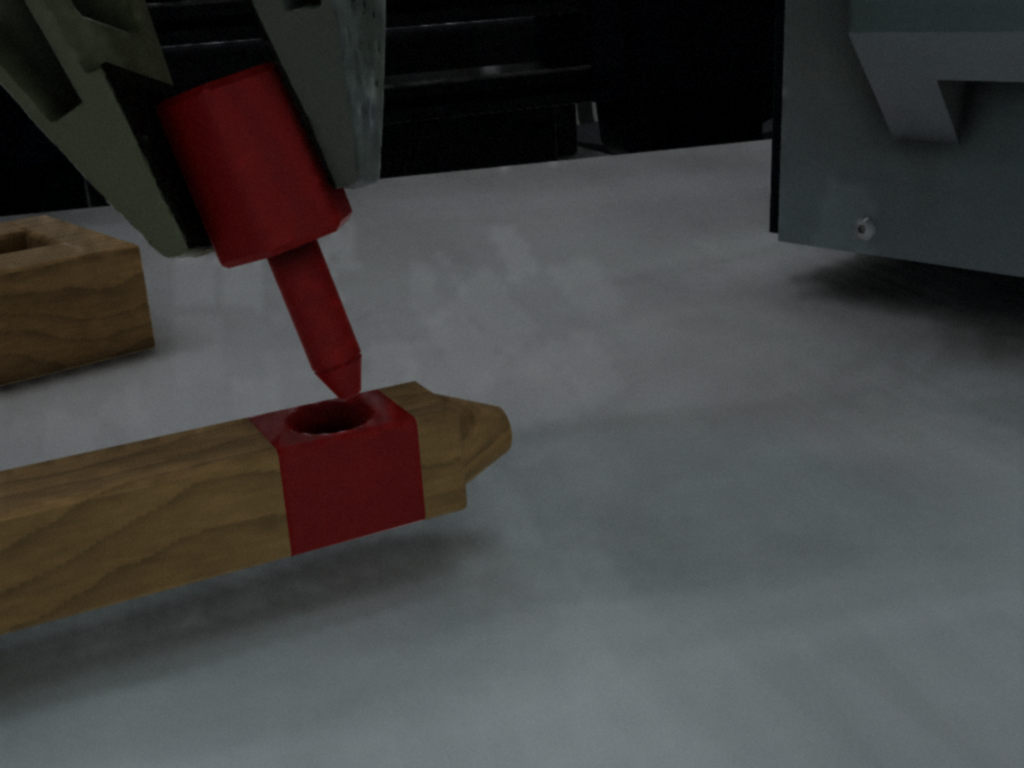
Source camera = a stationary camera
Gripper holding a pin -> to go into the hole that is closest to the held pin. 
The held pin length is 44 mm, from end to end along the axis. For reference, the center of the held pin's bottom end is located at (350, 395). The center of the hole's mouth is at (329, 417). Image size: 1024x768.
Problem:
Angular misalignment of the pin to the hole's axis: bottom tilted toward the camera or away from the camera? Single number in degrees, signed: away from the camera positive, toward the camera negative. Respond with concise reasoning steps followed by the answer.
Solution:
If it were straight, the pin would be seen about 71° from end-on
It's seen about 77° from end-on
Its top leans 77 - 71 = 6° away from the camera, so its bottom points toward the camera
Answer: -6
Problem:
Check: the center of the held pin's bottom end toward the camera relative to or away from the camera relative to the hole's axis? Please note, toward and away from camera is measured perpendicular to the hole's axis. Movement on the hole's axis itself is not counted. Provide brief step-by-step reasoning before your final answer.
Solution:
Bottom at (350, 395), hole at (329, 417)
Gap along the axis ≈ 5.0 mm
Pushed straight in, it lands at (354, 429)
Its miss has a component of 15.4 px toward the camera
Scale that way ≈ 2.49 px/mm
Offset = 15.4 / 2.49 = 6.2 mm
Answer: toward
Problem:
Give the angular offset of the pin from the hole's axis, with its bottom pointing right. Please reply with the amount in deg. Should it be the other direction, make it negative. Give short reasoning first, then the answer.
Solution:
Bottom at (350, 395)
30 mm back along its center line: (266, 185)
If it were straight, that would be at (326, 174)
The difference has a component of 60.9 px left
At about 7.88 px/mm, that's 60.9 / 7.88 = 7.7 mm
Its top leans asin(7.7 / 30) = 15° that way, so its bottom points right
Answer: 15
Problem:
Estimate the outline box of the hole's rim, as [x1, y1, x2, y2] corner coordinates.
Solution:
[288, 403, 370, 432]
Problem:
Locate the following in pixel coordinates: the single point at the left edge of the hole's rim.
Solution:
(288, 422)
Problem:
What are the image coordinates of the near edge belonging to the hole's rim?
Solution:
(330, 431)
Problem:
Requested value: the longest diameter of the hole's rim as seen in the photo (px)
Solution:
82 px
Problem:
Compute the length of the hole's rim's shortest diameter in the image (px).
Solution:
27 px
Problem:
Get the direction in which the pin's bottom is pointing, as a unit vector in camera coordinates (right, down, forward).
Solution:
[0.33, 0.91, 0.26]
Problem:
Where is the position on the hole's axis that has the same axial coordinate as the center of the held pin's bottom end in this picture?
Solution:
(325, 383)
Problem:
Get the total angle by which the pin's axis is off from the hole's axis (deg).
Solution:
16°
